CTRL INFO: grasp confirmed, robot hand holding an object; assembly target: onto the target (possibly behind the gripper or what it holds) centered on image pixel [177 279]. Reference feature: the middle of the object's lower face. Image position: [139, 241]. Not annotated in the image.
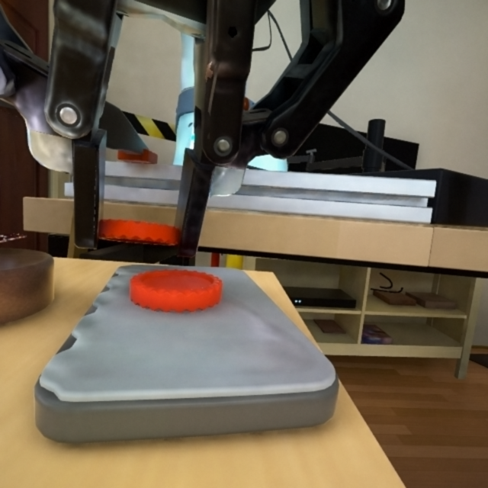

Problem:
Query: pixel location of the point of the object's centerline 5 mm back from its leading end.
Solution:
[140, 228]
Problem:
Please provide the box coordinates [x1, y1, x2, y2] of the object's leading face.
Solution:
[93, 237, 180, 245]
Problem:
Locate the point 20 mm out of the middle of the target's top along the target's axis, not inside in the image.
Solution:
[180, 223]
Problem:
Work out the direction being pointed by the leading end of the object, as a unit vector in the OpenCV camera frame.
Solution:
[-0.07, 1.00, -0.07]
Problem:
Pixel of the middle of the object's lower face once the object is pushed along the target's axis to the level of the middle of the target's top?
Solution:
[138, 267]
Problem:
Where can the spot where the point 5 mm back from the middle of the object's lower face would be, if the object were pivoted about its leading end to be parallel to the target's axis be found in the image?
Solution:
[139, 228]
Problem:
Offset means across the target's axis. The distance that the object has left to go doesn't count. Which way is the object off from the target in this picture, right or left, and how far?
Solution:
Left, 14.6 mm
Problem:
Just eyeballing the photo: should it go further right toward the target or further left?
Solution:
It should go further right.
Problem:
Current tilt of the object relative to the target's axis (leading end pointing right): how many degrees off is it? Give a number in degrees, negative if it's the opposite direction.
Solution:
-2
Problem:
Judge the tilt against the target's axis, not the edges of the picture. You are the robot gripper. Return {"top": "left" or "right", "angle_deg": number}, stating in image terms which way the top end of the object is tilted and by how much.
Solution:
{"top": "right", "angle_deg": 2}
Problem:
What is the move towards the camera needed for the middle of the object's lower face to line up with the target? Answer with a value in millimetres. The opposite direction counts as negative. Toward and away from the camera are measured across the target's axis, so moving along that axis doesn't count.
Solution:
16.2
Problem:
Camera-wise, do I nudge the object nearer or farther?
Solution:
nearer
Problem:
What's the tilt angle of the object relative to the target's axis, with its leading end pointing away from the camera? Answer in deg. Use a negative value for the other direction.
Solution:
-11
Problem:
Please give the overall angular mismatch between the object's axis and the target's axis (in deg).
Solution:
12
